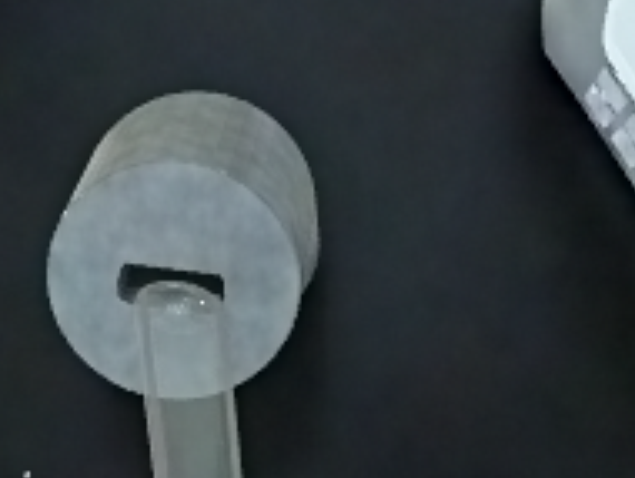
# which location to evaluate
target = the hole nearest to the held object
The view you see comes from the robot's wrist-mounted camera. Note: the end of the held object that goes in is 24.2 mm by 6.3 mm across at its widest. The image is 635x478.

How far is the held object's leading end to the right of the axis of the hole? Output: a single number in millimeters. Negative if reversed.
1.0
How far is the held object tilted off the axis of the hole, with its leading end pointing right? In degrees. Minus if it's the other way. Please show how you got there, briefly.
Leading end at (174, 288)
50 mm back along its center line: (186, 376)
If it were straight, that would be at (140, 391)
The difference has a component of 38.8 px right
At about 4.16 px/mm, that's 38.8 / 4.16 = 9.3 mm
Its back end leans asin(9.3 / 50) = 11° that way, so its leading end points left
=> -11
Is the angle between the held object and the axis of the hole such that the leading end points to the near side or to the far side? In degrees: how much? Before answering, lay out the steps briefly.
Leading end at (174, 288)
50 mm back along its center line: (186, 376)
If it were straight, that would be at (140, 391)
The difference has a component of 25.0 px to the near side
At about 3.63 px/mm, that's 25.0 / 3.63 = 6.9 mm
Its back end leans asin(6.9 / 50) = 8° that way, so its leading end points to the far side
=> far side, 8°
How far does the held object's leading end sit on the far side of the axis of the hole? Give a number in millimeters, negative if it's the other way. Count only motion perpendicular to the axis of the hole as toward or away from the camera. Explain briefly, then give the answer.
Leading end at (174, 288), hole at (170, 289)
Gap along the axis ≈ 3.1 mm
Pushed straight in, it lands at (176, 282)
Its miss has a component of 8.4 px to the near side
Scale that way ≈ 3.44 px/mm
Offset = 8.4 / 3.44 = 2.4 mm
=> -2.4
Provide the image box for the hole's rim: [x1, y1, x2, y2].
[116, 263, 224, 313]
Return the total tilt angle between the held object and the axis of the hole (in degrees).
13°
